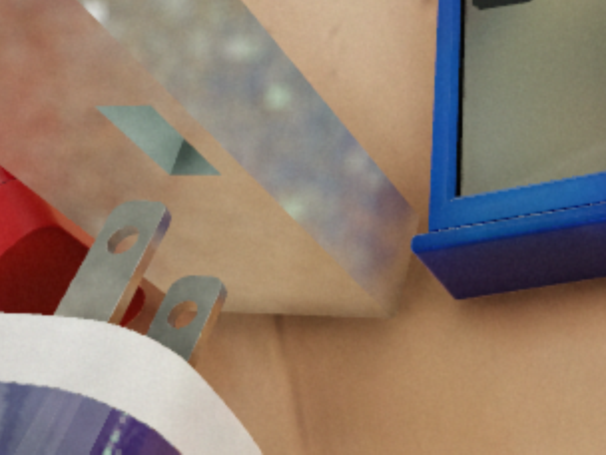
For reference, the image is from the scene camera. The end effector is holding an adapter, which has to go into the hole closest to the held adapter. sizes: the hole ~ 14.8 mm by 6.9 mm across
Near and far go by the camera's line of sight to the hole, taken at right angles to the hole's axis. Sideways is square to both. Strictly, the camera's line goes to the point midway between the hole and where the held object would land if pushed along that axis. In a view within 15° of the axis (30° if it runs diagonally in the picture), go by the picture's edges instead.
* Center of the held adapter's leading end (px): [177, 242]
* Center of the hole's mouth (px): [160, 141]
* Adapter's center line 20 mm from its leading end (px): [83, 429]
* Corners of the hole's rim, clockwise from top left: [94, 106], [150, 104], [222, 175], [169, 175]
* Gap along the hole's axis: 11 mm
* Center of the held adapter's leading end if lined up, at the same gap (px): [124, 235]

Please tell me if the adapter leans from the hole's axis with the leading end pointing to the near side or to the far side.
Far side

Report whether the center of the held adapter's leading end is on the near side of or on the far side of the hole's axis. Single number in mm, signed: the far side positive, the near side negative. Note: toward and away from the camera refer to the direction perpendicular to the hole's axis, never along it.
-3

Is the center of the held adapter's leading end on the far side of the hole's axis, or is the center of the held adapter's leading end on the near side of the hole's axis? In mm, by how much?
Near side, 3 mm
